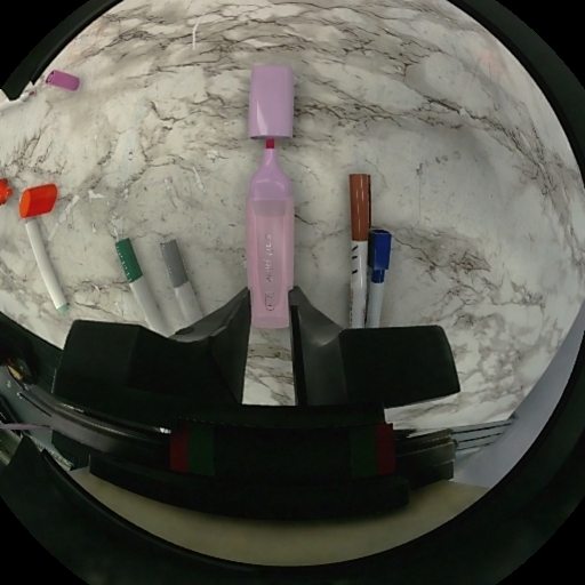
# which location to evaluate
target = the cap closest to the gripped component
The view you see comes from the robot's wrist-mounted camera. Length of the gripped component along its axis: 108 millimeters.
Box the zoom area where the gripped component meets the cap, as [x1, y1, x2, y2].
[200, 80, 320, 200]
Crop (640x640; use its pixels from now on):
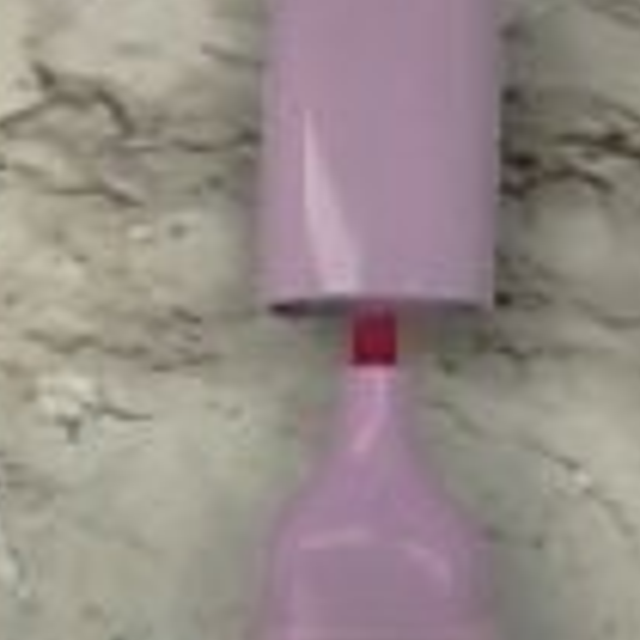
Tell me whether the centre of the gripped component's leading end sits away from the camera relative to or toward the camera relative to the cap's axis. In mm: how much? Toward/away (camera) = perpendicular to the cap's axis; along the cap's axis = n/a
Unclear from this view: somewhere between 17.0 mm toward and 2.0 mm away. A closer look or another angle would help.
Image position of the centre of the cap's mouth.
(375, 307)
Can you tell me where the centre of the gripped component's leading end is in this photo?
(375, 311)
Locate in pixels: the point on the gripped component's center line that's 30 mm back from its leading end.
(372, 616)
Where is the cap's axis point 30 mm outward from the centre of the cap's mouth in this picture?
(370, 583)
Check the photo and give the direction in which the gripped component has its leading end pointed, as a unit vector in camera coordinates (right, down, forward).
[0.02, -0.88, -0.47]
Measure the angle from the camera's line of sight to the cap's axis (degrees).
81°
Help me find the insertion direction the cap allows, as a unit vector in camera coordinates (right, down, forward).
[0.03, -0.89, -0.46]
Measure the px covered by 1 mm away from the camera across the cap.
1.4
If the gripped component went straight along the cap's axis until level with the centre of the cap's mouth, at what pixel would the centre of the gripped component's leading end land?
(376, 286)
